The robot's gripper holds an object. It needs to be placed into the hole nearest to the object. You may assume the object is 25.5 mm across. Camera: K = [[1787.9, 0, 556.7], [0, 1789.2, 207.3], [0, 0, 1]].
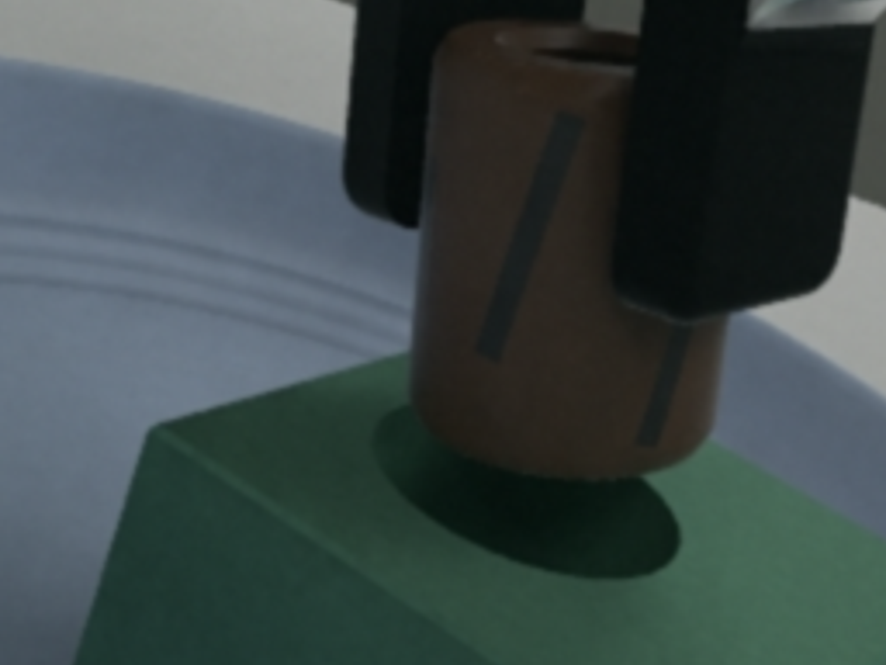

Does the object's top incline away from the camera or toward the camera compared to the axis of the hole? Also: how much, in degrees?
1° away

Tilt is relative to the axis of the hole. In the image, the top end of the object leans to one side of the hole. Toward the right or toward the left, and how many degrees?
Toward the left, 14°

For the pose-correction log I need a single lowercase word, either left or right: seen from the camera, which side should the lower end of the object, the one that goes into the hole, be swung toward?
left
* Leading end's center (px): [559, 422]
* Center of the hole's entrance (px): [528, 484]
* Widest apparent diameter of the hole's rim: 328 px
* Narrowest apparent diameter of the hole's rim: 141 px
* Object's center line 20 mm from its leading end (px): [583, 189]
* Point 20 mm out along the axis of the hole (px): [609, 274]
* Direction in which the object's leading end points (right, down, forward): [-0.10, 0.96, 0.25]
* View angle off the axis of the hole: 65°
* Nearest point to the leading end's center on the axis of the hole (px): [555, 413]
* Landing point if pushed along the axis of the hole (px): [531, 493]
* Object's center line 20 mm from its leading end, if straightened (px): [644, 205]
